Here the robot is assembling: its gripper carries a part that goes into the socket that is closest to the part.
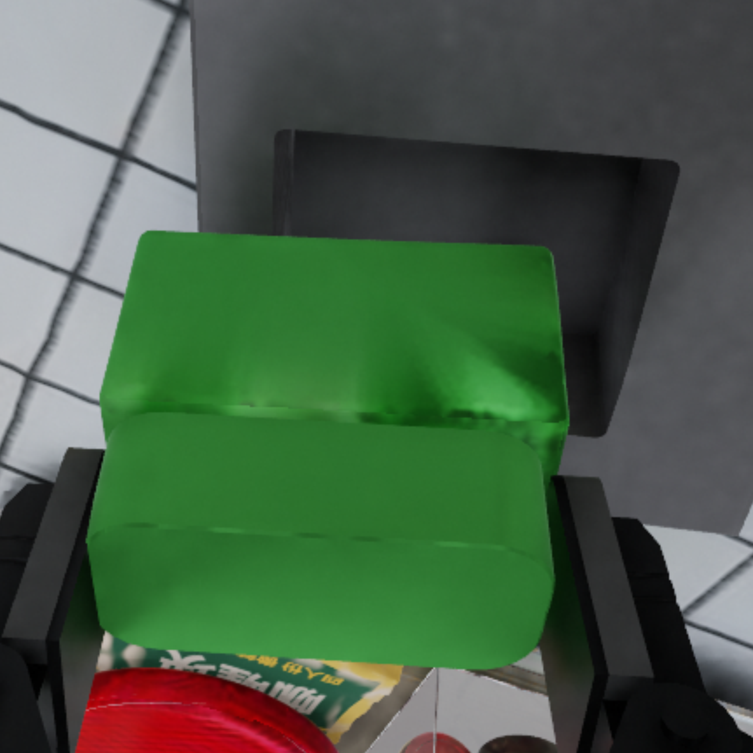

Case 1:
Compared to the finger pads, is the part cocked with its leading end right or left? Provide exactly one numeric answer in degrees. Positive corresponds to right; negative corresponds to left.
1
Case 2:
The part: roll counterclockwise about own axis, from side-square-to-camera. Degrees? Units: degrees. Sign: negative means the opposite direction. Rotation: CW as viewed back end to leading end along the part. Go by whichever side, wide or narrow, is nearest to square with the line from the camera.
0
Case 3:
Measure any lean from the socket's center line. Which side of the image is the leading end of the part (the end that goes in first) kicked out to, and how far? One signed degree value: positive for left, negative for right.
4°
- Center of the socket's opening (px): (453, 294)
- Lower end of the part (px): (338, 374)
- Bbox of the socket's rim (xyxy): [268, 123, 686, 439]
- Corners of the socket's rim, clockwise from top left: (271, 123), (686, 162), (607, 439), (268, 400)
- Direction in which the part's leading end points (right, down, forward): [0.07, -0.66, 0.75]
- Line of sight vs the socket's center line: 41°
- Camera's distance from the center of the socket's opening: 22.2 cm
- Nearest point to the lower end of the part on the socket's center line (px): (449, 384)
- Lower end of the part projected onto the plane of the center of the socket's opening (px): (352, 285)
